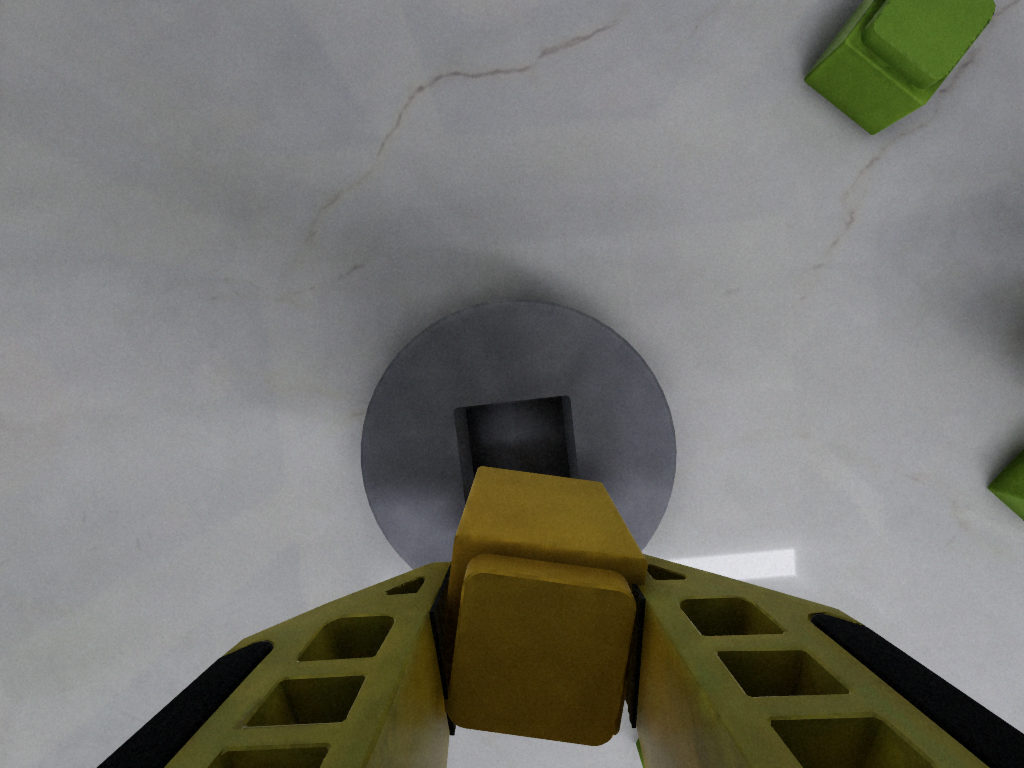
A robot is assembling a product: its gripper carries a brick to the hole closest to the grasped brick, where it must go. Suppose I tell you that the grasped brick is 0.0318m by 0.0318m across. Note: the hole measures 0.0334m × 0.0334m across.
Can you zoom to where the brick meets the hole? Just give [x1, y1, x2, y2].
[310, 320, 680, 690]
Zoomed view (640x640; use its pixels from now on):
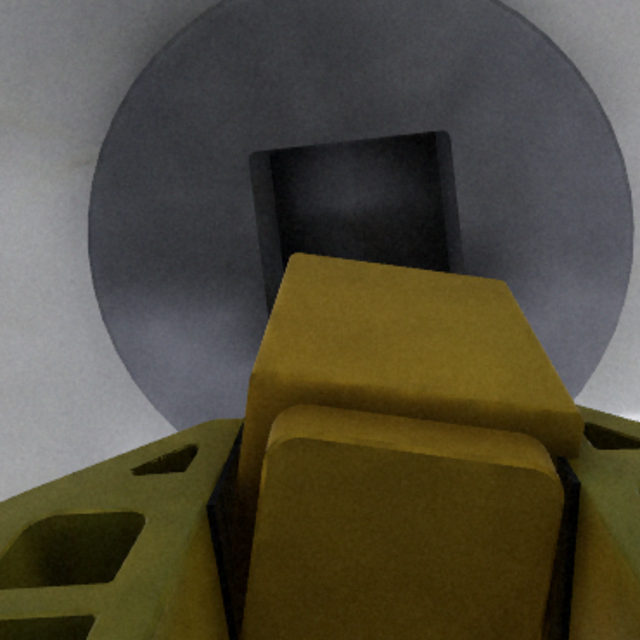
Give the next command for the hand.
Twist the brick 14° counterclockwise, as seen from its tail end. Move the brick 3 mm left and 16 mm towards the camera. Then guide it straight in.
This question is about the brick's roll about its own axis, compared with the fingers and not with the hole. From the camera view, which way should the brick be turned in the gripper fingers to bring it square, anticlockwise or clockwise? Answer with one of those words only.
anticlockwise
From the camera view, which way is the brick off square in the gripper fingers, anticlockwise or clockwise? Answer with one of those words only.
clockwise
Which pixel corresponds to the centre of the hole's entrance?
(359, 240)
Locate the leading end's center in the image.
(384, 370)
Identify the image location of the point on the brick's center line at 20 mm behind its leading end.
(389, 444)
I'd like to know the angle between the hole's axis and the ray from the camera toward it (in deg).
14
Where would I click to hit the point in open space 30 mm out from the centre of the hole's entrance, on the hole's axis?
(360, 300)
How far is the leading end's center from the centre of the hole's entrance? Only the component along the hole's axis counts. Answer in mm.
Hard to tell when looking along the axis: probably 7 to 21 mm. A side view would help.
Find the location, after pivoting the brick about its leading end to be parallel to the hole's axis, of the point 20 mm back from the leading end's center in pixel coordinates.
(390, 441)
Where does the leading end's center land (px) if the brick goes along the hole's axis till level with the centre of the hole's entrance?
(381, 330)
